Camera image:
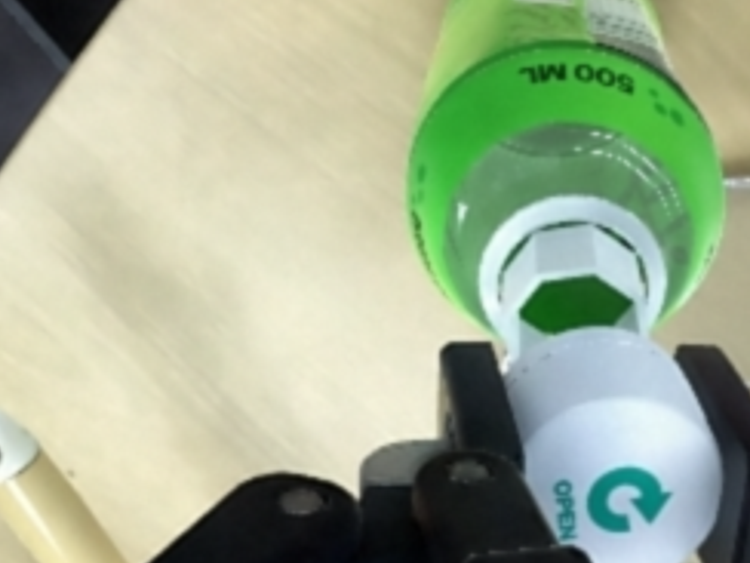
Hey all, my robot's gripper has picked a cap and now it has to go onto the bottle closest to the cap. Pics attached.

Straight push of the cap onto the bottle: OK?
Not yet. Tilt the cap's tail end 7.7 deg to the left, pivoting on its leading end. Then push it straight on.

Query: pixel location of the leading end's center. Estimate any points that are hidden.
(589, 421)

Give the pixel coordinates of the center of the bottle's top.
(577, 334)

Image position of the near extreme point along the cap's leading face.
(581, 326)

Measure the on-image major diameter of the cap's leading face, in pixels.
209 px

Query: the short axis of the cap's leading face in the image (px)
179 px

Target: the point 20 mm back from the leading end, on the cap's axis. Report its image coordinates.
(615, 498)

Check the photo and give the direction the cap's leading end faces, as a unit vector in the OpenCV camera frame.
[0.00, -0.50, 0.86]

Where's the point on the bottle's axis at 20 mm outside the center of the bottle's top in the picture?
(582, 399)

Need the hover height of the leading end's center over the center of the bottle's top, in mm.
25.5 mm

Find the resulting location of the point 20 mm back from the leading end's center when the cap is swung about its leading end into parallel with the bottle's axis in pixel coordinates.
(594, 505)

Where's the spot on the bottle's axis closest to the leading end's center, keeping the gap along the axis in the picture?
(583, 419)

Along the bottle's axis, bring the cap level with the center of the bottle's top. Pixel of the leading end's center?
(582, 336)
